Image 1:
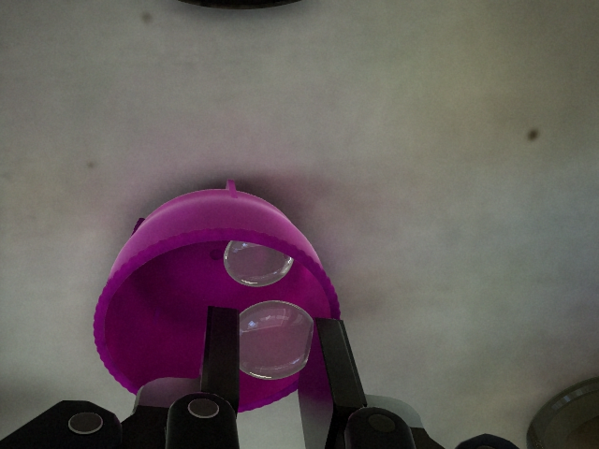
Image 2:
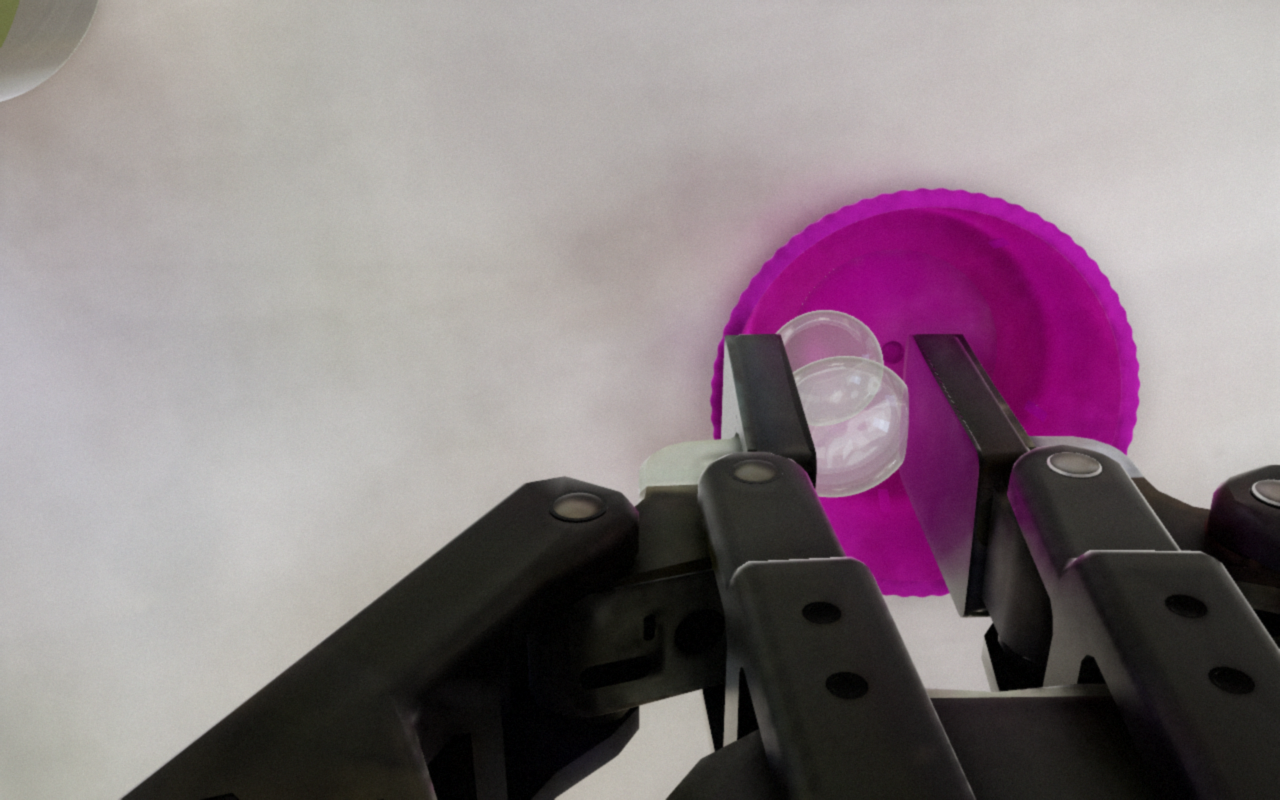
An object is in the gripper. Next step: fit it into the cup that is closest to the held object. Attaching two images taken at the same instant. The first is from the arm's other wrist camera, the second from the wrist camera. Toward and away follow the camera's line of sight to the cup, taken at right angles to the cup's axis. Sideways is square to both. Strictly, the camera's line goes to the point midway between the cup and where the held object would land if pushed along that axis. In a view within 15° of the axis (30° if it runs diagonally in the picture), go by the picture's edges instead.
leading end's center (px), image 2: [835, 419]
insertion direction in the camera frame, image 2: [0.07, -0.26, 0.96]
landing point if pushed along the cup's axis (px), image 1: [271, 329]
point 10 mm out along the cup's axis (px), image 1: [221, 363]
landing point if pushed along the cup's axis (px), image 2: [834, 416]

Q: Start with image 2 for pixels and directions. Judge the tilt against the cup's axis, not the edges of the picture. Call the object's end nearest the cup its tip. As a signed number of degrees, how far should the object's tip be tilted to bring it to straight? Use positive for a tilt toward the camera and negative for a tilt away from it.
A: -11°

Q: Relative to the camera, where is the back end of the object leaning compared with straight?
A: Away from the camera
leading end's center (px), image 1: [272, 335]

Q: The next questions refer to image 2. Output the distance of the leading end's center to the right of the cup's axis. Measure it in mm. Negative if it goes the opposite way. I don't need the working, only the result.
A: -12.0
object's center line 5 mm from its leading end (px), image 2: [841, 436]
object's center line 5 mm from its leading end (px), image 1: [273, 346]
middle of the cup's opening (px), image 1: [220, 333]
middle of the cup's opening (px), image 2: [923, 403]
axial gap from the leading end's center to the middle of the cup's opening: 1.8 mm
